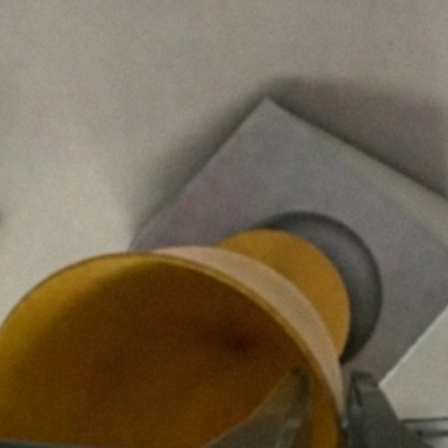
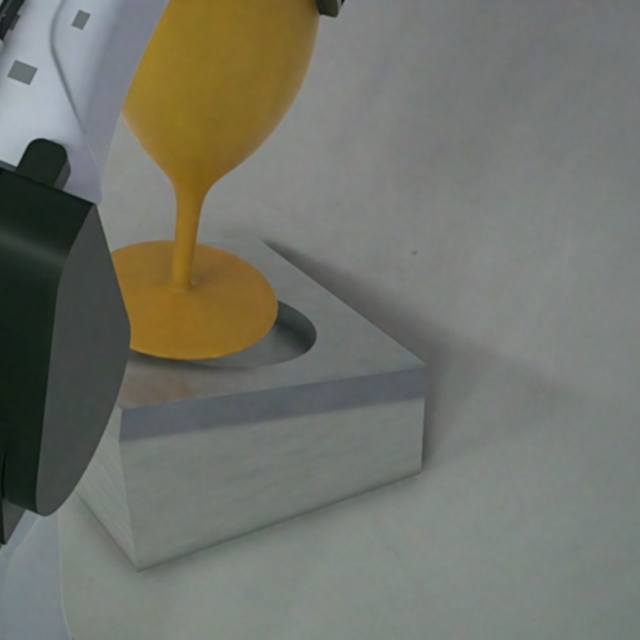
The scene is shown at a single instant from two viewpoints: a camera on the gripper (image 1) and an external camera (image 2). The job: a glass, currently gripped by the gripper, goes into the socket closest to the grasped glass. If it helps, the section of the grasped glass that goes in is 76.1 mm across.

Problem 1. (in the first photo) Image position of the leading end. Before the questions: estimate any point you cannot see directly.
(265, 314)
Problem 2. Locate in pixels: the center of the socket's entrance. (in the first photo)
(297, 293)
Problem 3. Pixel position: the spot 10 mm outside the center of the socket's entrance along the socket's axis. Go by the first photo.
(293, 292)
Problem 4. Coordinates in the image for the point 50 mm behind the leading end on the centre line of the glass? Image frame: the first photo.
(244, 337)
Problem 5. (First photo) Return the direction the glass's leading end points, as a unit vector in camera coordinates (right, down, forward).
[0.05, -0.10, 0.99]
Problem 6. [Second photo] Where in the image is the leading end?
(178, 300)
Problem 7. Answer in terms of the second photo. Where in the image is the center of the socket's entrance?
(215, 324)
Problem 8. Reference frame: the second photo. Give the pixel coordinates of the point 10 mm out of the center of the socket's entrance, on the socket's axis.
(218, 301)
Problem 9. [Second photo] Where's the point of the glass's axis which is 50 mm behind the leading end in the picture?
(189, 193)
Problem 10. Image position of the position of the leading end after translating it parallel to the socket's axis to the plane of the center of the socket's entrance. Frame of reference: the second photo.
(176, 326)
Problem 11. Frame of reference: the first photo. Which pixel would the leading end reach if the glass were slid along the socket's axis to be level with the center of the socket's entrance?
(270, 315)
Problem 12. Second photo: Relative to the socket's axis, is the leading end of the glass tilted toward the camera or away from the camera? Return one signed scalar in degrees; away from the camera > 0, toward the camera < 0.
13
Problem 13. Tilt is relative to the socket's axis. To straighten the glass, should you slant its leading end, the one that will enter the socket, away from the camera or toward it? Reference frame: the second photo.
toward
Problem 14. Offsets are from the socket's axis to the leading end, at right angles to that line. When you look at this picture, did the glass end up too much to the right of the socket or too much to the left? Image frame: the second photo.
left
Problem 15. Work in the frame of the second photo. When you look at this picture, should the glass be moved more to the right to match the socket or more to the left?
right
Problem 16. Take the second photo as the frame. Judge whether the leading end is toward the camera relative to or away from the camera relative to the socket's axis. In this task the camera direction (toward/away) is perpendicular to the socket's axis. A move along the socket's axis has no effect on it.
Toward
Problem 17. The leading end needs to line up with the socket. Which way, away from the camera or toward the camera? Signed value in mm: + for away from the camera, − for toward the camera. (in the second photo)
6.0
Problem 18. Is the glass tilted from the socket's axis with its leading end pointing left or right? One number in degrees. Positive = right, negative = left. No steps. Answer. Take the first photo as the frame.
-4
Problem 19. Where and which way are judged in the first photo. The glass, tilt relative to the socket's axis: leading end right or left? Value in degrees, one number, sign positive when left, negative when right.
4
